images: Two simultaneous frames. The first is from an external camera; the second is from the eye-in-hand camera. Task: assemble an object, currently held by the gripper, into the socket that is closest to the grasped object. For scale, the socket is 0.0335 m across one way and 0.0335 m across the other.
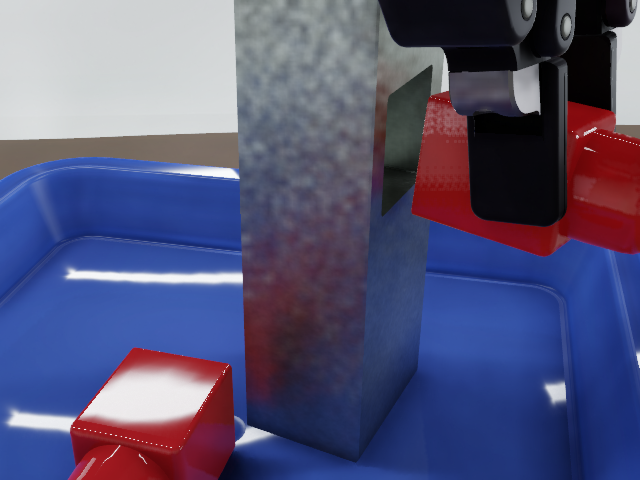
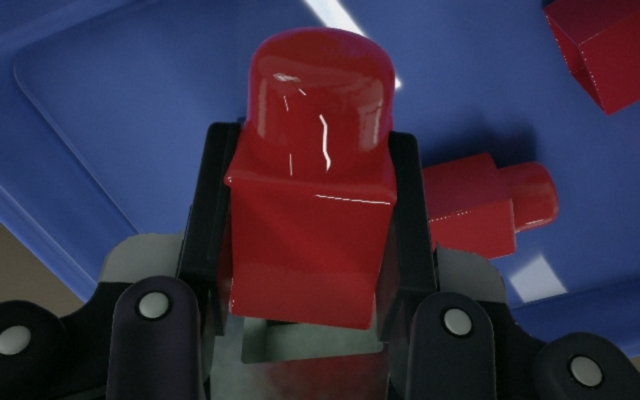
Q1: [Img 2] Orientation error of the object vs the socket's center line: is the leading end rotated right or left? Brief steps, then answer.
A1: Leading end at (307, 271)
50 mm back along its center line: (322, 82)
If it were straight, that would be at (275, 85)
The difference has a component of 46.8 px right
At about 5.48 px/mm, that's 46.8 / 5.48 = 8.5 mm
Its rear end leans asin(8.5 / 50) = 10° that way, so its leading end points left
Final answer: Left
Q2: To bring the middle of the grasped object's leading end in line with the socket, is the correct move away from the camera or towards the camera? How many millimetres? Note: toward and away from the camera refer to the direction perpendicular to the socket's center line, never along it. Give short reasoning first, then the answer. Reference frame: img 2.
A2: Img 2: leading end at (307, 271), socket at (310, 301)
Img 1: leading end at (447, 146), socket at (407, 138)
Let g be the gap along the axis, d the offset away from img 2's camera, and s the offset to the right in img 2
s ≈ 0.4 mm
In img 2 it looks 7.1 mm out along the axis: 0.64 g + 0.77 d = 7.1
In img 1 it looks 10.7 mm out along the axis: 0.95 g + 0.15 d - 0.27 s = 10.7
Solving: g = 11.4 mm, d = -0.3 mm
Final answer: Away, 0.3 mm
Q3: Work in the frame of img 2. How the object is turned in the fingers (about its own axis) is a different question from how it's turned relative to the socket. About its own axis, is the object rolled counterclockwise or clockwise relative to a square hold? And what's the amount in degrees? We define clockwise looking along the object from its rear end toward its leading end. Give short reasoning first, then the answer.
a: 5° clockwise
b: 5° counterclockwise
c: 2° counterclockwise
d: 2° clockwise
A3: Across its leading end, its midline runs from (242, 264) to (372, 278)
Square in the fingers, that would run from (241, 268) to (371, 274)
So it's rolled about 5° clockwise
Final answer: a
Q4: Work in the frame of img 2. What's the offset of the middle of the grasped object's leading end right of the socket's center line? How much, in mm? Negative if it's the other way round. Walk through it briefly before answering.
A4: Leading end at (307, 271), socket at (310, 301)
Gap along the axis ≈ 11.4 mm
Pushed straight in, it lands at (312, 301)
Its miss has a component of 1.7 px right
Scale that way ≈ 3.93 px/mm
Offset = 1.7 / 3.93 = 0.4 mm
Final answer: +0.4
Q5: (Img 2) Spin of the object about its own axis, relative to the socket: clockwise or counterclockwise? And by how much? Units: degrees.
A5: Clockwise, 7°
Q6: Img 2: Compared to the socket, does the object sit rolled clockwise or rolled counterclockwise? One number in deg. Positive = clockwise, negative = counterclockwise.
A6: +7
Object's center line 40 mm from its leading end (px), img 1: (594, 186)
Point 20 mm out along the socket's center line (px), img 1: (479, 151)
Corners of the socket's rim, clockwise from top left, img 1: (387, 96), (433, 63), (424, 174), (381, 218)
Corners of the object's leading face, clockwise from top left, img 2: (253, 222), (372, 234), (371, 331), (228, 315)
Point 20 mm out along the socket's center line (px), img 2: (300, 246)
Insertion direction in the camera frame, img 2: [0.10, 0.76, 0.64]
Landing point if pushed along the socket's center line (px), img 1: (407, 138)
